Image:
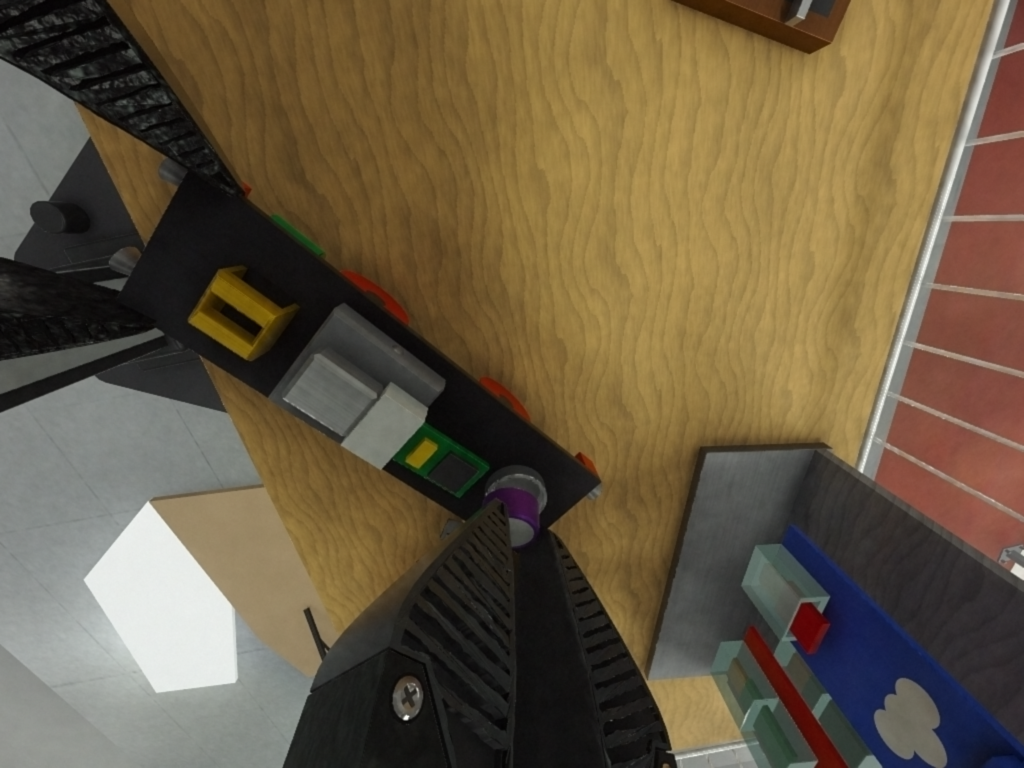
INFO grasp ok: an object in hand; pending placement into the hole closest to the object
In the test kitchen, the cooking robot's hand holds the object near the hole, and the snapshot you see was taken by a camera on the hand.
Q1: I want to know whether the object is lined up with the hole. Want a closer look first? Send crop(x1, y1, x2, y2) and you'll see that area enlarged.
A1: crop(410, 400, 580, 570)
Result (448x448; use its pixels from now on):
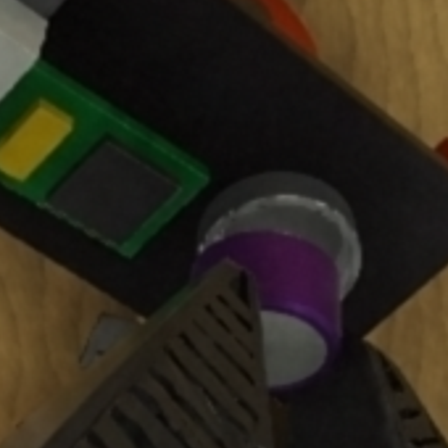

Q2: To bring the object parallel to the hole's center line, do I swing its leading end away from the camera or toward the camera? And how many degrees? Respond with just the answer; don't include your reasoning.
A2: Away, 11 degrees

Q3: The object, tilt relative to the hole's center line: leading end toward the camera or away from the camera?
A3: Toward
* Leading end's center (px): (265, 275)
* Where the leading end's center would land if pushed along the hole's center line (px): (257, 199)
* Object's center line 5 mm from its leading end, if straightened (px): (268, 305)
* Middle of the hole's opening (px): (279, 264)
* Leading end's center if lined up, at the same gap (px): (290, 344)
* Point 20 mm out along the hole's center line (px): (294, 376)

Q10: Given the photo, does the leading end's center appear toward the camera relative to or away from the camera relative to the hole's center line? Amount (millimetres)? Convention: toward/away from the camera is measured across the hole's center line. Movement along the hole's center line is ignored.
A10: Toward, 11 mm

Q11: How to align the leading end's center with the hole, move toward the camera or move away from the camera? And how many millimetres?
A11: Away, 11 mm

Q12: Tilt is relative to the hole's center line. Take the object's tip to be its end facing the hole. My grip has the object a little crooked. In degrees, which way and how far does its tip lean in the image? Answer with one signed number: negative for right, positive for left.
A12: -8°
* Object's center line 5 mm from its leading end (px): (263, 311)
